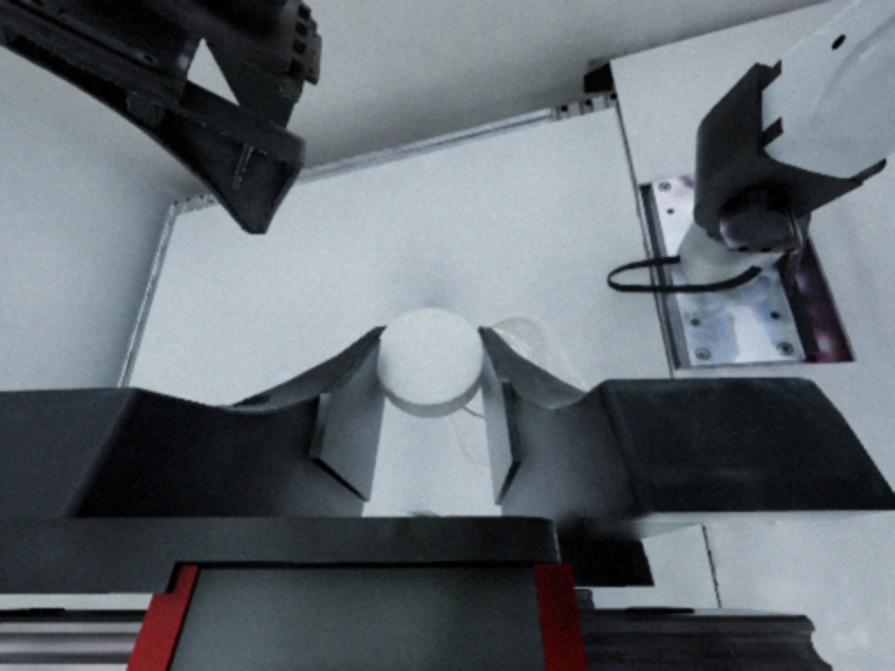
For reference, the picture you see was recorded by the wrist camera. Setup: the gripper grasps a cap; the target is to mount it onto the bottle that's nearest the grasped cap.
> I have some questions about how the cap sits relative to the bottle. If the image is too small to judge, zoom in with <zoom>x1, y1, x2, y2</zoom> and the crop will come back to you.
<zoom>300, 230, 580, 510</zoom>
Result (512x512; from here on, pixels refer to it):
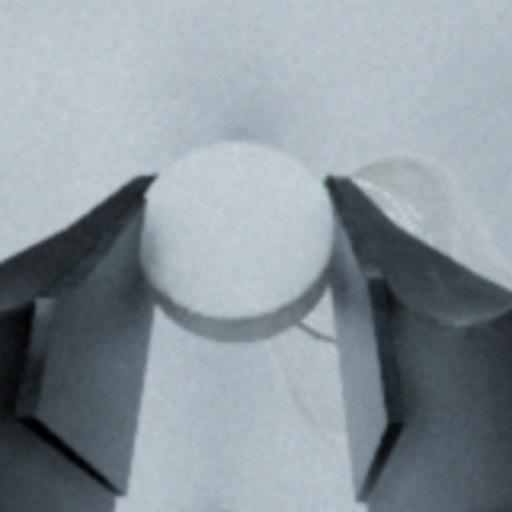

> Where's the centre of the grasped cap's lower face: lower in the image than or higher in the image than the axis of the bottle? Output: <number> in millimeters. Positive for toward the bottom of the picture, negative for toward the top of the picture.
4.1

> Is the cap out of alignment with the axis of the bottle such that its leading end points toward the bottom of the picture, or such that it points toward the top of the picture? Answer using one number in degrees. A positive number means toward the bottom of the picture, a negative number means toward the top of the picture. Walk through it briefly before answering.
Leading end at (239, 251)
10 mm back along its center line: (236, 228)
If it were straight, that would be at (222, 238)
The difference has a component of 10.5 px toward the top of the picture
At about 5.03 px/mm, that's 10.5 / 5.03 = 2.1 mm
Its tail end leans asin(2.1 / 10) = 12° that way, so its leading end points toward the bottom of the picture
Final answer: 12

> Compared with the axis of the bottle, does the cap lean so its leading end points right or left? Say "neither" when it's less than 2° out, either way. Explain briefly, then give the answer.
Leading end at (239, 251)
10 mm back along its center line: (236, 228)
If it were straight, that would be at (222, 238)
The difference has a component of 12.9 px right
At about 4.92 px/mm, that's 12.9 / 4.92 = 2.6 mm
Its tail end leans asin(2.6 / 10) = 15° that way, so its leading end points left
Final answer: left
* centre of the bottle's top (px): (341, 250)
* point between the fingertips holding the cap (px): (240, 170)
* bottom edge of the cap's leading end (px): (236, 344)
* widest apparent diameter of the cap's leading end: 191 px
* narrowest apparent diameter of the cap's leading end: 172 px
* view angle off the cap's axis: 26°
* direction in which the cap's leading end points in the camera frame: [0.02, 0.52, 0.86]
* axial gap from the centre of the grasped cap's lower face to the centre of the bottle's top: 21.3 mm
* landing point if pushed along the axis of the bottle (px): (268, 272)
